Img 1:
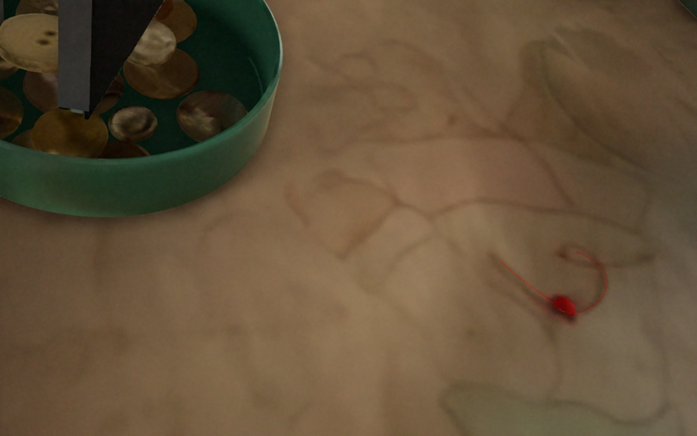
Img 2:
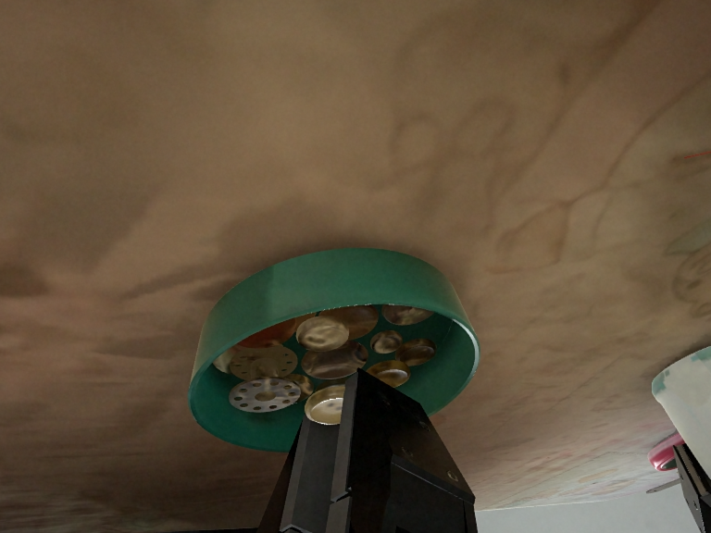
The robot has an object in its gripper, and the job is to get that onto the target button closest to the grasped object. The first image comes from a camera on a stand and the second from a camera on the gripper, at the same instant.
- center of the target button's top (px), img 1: x=73, y=80
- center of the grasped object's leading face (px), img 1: x=43, y=50
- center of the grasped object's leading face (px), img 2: x=335, y=399
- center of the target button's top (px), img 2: x=335, y=363
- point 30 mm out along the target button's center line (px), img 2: x=350, y=456
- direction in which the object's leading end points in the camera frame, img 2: [-0.09, -0.68, 0.73]
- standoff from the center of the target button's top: 9.9 mm
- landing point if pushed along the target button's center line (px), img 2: x=331, y=372
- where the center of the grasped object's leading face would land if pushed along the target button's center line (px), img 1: x=47, y=82

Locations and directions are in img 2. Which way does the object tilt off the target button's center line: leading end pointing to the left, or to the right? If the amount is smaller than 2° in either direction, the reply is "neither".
right

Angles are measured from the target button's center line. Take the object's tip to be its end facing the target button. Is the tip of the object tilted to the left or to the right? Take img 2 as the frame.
The tip is tilted to the right.

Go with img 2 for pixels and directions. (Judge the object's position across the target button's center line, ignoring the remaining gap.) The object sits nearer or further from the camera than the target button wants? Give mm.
Further, 5.5 mm.

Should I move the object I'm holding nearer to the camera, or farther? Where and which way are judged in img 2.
I should move it nearer.

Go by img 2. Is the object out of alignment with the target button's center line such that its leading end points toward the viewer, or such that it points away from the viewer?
away

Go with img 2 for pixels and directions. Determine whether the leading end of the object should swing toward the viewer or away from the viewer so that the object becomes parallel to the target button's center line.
toward

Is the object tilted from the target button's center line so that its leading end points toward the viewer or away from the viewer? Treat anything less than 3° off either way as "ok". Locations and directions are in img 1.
toward
